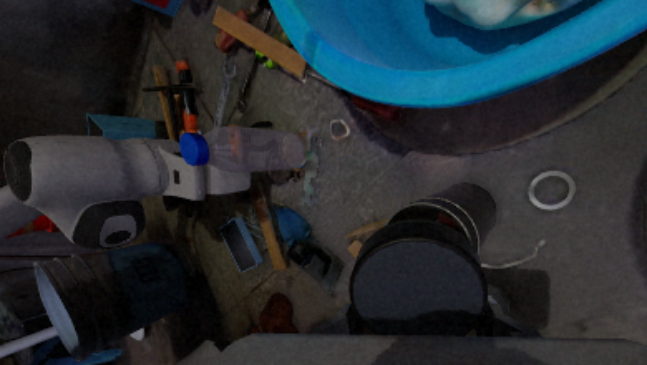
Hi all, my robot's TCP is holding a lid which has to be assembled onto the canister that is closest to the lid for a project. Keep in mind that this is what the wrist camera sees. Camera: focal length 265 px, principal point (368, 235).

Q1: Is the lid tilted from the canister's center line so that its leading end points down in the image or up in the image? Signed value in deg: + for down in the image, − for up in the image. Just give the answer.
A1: -7
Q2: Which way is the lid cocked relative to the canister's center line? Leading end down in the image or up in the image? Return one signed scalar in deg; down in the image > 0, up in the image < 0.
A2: -7
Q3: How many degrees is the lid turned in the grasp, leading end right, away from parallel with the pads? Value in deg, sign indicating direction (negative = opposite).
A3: 1
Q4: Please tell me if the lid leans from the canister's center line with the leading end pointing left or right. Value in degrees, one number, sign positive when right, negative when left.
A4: -20
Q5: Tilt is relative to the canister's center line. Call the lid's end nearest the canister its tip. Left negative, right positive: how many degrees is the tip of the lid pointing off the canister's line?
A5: -20°
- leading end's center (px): (415, 276)
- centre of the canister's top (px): (422, 249)
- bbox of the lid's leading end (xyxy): [354, 218, 481, 325]
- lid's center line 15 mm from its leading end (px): (415, 290)
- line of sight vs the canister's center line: 26°
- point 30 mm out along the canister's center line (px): (409, 261)
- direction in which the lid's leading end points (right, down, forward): [0.16, -0.40, 0.90]
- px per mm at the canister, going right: 1.2
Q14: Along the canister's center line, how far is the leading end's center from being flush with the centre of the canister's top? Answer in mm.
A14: Can't tell exactly at this size: probably 38 to 61 mm. A closer look would settle it.
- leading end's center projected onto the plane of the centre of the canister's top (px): (436, 254)
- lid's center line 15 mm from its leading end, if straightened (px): (407, 286)
